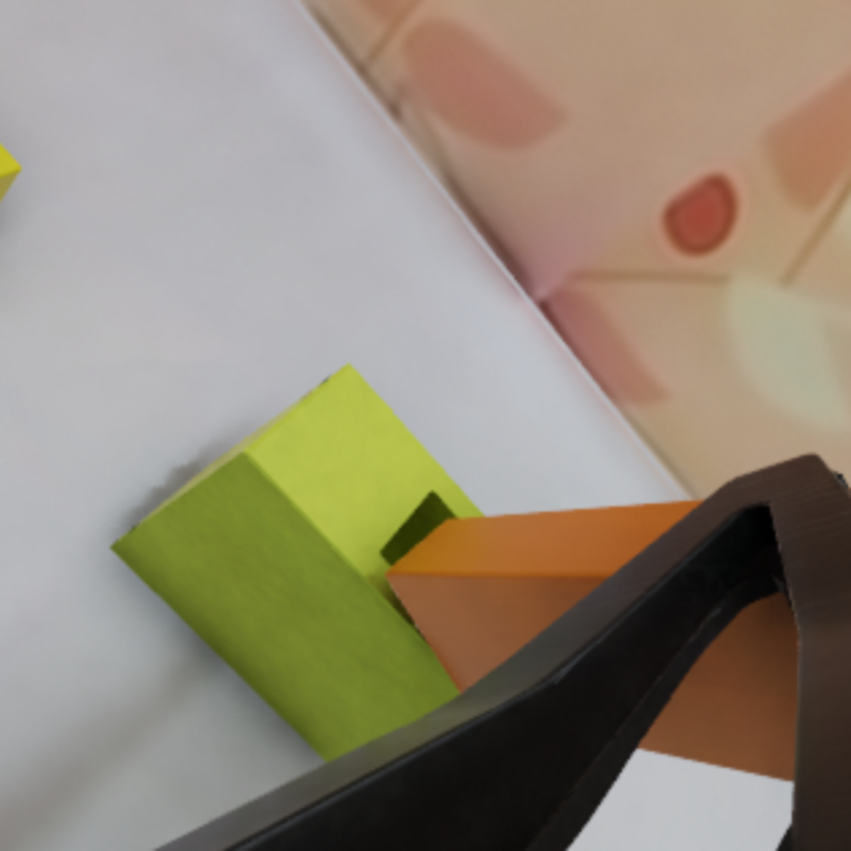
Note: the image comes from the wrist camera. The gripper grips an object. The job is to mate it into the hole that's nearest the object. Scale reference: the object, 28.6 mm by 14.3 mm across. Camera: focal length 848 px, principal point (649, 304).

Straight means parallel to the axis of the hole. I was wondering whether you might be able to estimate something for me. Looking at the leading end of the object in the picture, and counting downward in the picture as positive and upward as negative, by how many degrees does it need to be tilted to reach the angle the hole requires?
+12.3°
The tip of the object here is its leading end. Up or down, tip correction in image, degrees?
Down 12.3°
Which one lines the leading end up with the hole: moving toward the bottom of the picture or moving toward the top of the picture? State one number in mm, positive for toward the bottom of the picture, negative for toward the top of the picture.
-4.8
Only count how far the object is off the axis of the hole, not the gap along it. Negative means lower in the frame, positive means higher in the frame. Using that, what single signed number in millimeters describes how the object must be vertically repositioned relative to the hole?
+4.8 mm
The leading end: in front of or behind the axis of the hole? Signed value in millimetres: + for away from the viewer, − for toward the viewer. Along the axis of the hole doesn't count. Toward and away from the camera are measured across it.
-6.7
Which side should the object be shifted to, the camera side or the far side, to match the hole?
The far side, 6.7 mm.
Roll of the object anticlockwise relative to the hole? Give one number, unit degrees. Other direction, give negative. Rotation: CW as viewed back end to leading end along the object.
-6.6
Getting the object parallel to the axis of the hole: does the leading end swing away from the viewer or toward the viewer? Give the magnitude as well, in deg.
8.9 deg toward
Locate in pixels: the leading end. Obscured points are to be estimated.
(459, 614)
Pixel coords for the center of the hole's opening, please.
(463, 582)
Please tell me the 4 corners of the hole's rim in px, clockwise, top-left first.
(432, 489), (538, 608), (496, 680), (378, 552)
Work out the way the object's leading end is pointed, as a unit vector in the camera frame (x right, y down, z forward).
[-0.69, 0.22, 0.69]
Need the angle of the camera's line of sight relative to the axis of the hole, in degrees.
38.8
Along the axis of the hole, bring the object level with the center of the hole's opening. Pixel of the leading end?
(442, 621)
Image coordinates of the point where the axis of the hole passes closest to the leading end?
(480, 575)
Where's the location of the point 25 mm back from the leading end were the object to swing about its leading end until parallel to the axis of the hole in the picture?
(560, 576)
